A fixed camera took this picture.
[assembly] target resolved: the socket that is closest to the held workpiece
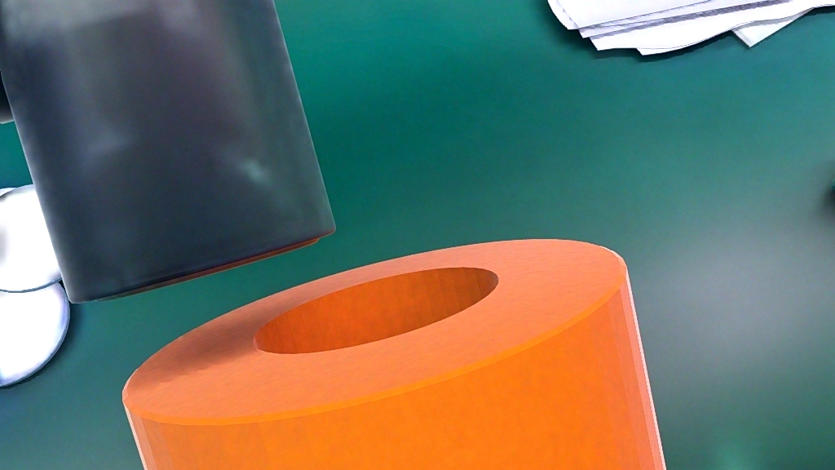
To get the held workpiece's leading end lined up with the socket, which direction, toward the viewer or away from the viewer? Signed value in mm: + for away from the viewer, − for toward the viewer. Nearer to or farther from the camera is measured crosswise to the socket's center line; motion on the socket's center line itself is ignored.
11.1
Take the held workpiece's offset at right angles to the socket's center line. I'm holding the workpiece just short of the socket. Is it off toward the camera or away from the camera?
It's off toward the camera.
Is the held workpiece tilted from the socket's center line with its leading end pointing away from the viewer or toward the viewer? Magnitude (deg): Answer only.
5 degrees toward
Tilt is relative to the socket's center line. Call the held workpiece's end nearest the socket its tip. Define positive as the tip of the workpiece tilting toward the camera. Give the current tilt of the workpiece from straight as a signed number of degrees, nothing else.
5
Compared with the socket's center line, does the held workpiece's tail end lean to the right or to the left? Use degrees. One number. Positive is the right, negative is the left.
0
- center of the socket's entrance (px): [376, 304]
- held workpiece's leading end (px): [213, 269]
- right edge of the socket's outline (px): [491, 271]
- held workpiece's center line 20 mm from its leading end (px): [182, 163]
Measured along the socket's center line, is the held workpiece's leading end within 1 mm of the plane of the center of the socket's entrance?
no
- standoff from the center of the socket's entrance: 17.4 mm
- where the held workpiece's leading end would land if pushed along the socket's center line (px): [239, 358]
